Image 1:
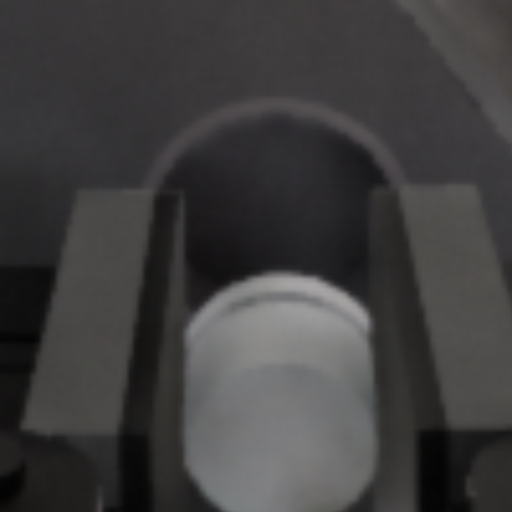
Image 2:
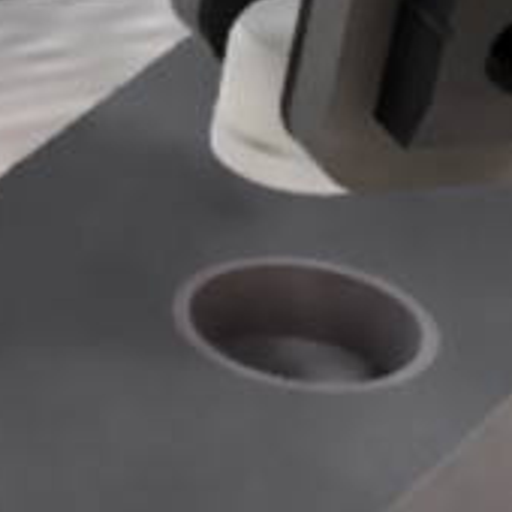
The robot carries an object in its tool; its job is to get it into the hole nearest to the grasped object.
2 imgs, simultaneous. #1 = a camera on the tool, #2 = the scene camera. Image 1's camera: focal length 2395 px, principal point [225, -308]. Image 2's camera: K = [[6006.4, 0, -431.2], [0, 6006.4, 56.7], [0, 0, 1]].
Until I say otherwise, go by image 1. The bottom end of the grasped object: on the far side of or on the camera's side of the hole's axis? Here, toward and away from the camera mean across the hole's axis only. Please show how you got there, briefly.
Image 1: leading end at [281, 367], hole at [275, 228]
Image 2: leading end at [301, 149], hole at [305, 323]
Let g be the gap along the axis, d the offset away from image 1's camera, and s the offset to the right in image 1
s ≈ 0.4 mm
In image 1 it looks 9.2 mm out along the axis: 0.42 g + 0.91 d = 9.2
In image 2 it looks 13.0 mm out along the axis: 0.87 g - 0.25 d - 0.42 s = 13.0
Solving: g = 15.9 mm, d = 2.8 mm
=> Far side
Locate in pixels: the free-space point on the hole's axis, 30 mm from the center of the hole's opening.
[275, 438]
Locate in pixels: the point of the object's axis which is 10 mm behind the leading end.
[281, 445]
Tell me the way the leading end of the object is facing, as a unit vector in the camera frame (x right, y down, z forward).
[0.02, -0.22, 0.97]
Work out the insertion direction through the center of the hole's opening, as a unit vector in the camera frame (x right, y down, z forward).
[0.02, -0.21, 0.98]
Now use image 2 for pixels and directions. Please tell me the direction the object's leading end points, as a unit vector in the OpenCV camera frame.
[-0.06, 0.89, 0.46]
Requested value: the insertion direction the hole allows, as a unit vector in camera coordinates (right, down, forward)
[-0.07, 0.89, 0.46]
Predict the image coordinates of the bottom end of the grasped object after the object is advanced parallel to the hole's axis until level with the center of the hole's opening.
[276, 330]
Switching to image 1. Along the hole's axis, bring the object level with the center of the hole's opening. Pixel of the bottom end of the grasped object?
[281, 263]
